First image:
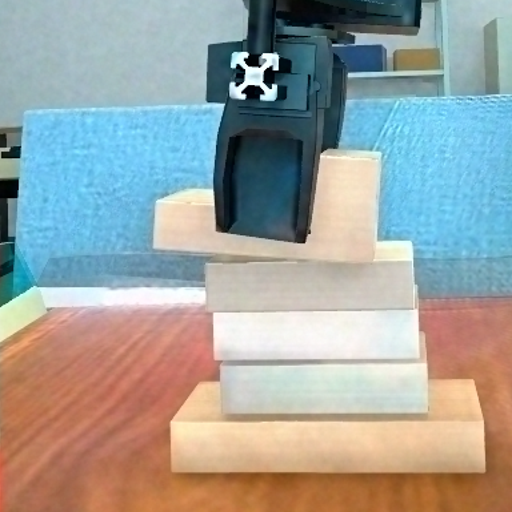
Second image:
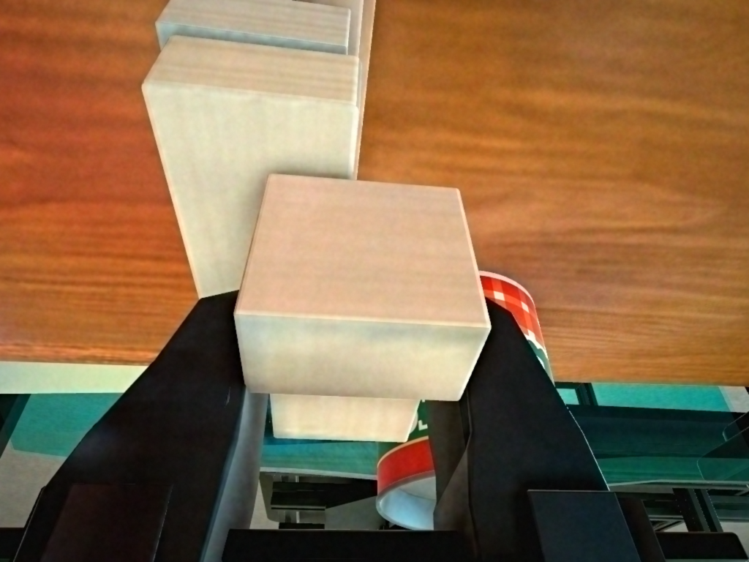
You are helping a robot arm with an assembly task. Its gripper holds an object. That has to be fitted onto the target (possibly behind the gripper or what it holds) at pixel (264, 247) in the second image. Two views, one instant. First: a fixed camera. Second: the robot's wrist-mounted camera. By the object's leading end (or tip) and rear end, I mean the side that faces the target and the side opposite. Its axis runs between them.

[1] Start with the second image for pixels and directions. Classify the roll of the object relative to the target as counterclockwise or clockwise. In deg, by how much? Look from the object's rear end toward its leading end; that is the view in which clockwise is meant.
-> 1 degree counterclockwise
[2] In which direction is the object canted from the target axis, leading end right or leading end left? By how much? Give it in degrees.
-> 0 degrees
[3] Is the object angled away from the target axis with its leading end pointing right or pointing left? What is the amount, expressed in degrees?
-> 0 degrees
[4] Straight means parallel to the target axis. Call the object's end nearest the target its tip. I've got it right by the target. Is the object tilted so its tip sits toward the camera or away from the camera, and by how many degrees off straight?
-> Tip away from the camera, 5°
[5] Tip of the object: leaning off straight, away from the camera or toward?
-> Away
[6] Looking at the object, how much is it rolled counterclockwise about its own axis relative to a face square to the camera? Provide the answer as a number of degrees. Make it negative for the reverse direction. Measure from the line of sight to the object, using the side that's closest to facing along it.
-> -3
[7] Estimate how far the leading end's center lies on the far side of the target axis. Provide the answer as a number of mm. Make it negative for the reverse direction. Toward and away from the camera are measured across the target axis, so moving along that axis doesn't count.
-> 9.2
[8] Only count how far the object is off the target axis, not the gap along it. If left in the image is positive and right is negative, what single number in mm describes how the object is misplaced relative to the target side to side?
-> -17.4 mm
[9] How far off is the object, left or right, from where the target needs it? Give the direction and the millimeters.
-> 17.4 mm right
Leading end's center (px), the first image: [271, 246]
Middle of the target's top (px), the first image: [314, 250]
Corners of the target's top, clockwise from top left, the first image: [202, 263], [228, 242], [413, 239], [414, 259]
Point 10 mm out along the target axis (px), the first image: [313, 218]
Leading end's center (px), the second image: [351, 307]
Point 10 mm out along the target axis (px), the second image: [256, 290]
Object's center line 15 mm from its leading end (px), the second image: [350, 371]
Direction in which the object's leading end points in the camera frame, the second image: [-0.02, -0.72, 0.70]
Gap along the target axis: 4.8 mm
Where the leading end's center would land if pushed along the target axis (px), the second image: [352, 287]
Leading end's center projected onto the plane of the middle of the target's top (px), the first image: [271, 263]
